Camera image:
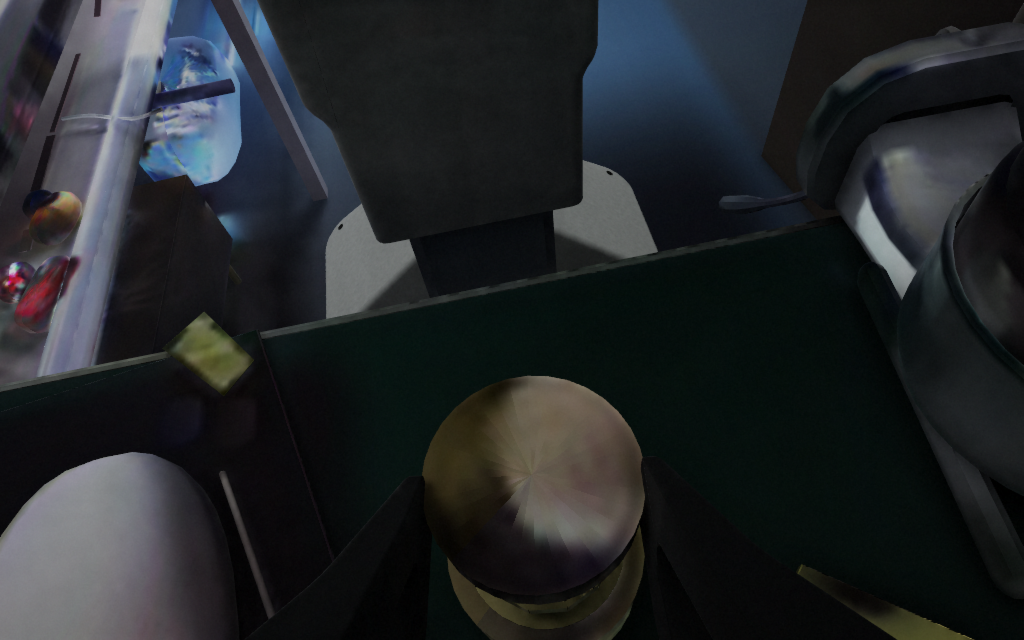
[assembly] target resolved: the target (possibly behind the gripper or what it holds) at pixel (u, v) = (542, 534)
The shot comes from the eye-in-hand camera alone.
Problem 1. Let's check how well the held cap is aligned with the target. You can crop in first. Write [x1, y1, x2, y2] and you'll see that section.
[330, 260, 710, 640]
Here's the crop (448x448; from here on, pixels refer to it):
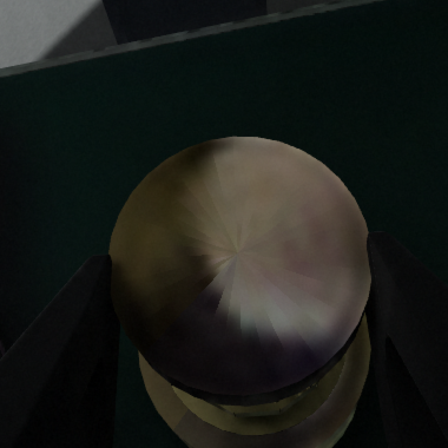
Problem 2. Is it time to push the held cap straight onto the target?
No. Move the held cap 0.8 mm left and 2.1 mm up in the image. Then slide it straight on.
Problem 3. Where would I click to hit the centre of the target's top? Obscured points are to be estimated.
(250, 323)
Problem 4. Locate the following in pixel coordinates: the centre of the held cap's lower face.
(241, 271)
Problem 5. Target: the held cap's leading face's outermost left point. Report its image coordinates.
(118, 275)
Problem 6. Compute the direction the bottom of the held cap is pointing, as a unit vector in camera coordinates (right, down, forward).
[0.10, 0.55, 0.83]
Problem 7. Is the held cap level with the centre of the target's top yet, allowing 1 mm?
no
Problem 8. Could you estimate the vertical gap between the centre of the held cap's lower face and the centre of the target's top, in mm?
39.2
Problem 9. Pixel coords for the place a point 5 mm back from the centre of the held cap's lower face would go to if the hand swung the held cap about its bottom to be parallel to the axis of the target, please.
(239, 260)
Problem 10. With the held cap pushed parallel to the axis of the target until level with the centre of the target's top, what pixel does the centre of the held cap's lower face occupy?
(255, 334)
